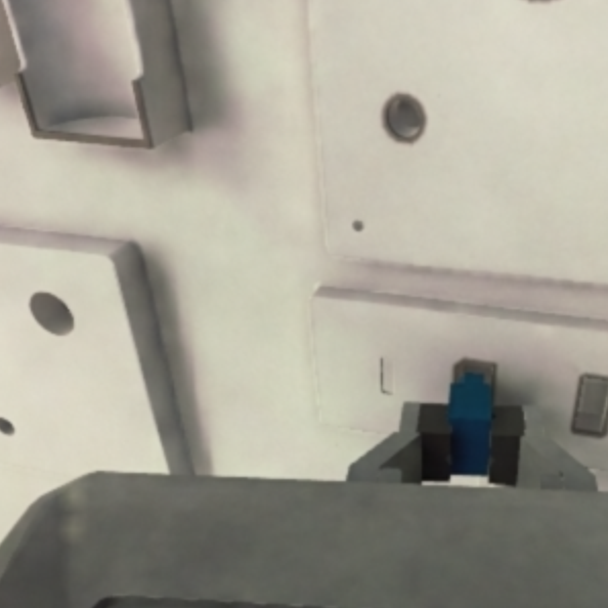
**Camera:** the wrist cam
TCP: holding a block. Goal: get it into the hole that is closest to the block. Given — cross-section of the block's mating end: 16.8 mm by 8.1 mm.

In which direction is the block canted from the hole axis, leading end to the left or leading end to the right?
Left
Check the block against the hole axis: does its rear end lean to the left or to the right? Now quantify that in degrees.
Right, 9.6°
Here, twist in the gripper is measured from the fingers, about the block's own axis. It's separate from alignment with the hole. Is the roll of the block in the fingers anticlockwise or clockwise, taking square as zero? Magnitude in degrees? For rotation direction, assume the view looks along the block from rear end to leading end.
Anticlockwise, 1.6°
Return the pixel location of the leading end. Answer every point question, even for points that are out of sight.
(471, 395)
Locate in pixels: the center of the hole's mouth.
(472, 389)
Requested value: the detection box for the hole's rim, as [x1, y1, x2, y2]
[454, 361, 492, 416]
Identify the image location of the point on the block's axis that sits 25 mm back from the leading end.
(469, 445)
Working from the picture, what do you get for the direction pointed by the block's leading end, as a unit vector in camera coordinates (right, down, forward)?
[0.10, -0.59, 0.80]
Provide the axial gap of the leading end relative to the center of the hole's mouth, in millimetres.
4 mm
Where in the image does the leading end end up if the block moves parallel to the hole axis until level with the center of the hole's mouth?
(473, 389)
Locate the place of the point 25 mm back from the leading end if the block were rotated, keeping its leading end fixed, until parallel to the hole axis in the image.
(454, 444)
